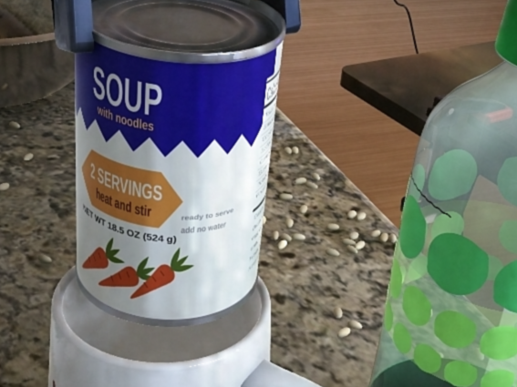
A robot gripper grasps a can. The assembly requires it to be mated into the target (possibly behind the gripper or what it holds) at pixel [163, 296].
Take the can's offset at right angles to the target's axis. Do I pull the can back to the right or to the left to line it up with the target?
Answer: left

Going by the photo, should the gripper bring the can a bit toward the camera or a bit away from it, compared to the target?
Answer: A bit toward the camera, 9.4 mm.
